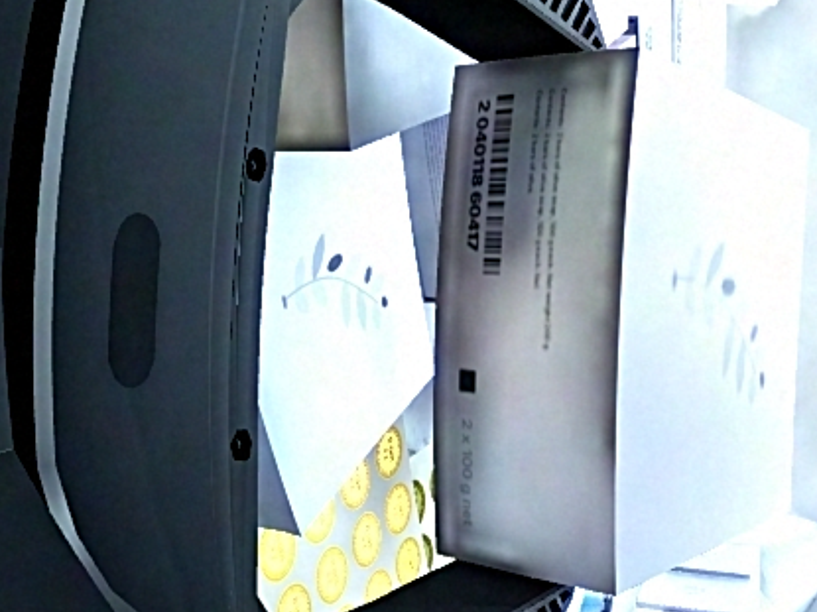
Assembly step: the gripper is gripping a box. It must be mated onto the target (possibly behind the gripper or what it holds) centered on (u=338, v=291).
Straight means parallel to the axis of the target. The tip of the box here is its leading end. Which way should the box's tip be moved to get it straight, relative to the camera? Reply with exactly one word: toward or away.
toward
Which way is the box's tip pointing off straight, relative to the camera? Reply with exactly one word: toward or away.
away
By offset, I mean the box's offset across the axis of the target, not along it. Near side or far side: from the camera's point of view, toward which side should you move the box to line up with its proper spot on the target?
Far side
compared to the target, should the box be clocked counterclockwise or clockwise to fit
counterclockwise
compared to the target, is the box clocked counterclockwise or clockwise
clockwise
